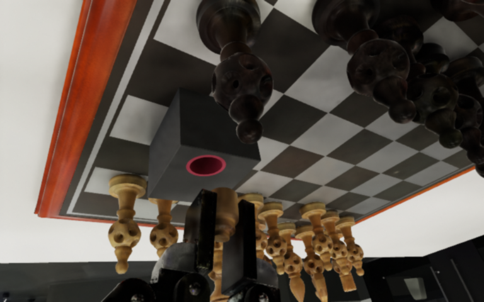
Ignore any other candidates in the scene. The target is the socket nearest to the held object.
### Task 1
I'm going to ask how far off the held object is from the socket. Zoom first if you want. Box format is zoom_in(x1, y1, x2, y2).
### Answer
zoom_in(120, 100, 260, 240)
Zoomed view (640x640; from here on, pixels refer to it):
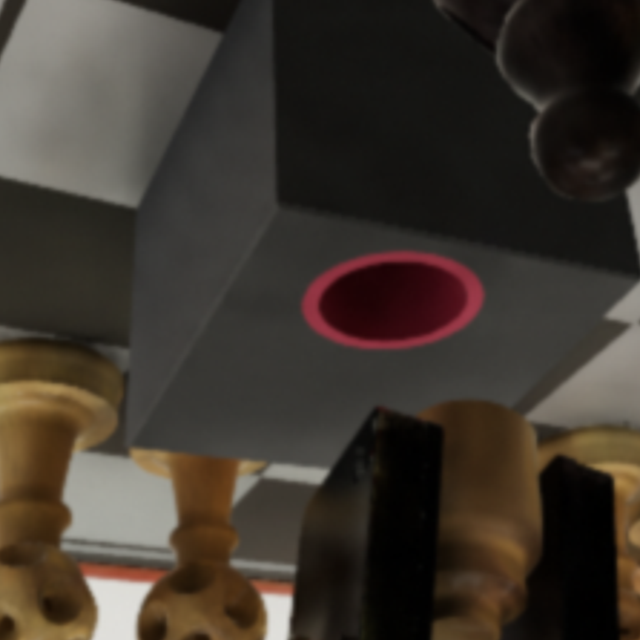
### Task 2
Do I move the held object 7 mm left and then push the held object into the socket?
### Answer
No. Tilt the held object's rear end 8° right and 8° away from the camera, pivoting on its leading end. Then make that move, and push it straight in.
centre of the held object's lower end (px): (470, 435)
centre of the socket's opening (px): (393, 303)
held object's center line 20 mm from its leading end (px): (463, 604)
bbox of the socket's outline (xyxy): [318, 261, 467, 341]
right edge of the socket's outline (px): (467, 295)
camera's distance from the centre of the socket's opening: 15.6 cm
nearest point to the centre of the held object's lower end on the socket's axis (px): (404, 440)
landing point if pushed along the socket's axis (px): (455, 298)
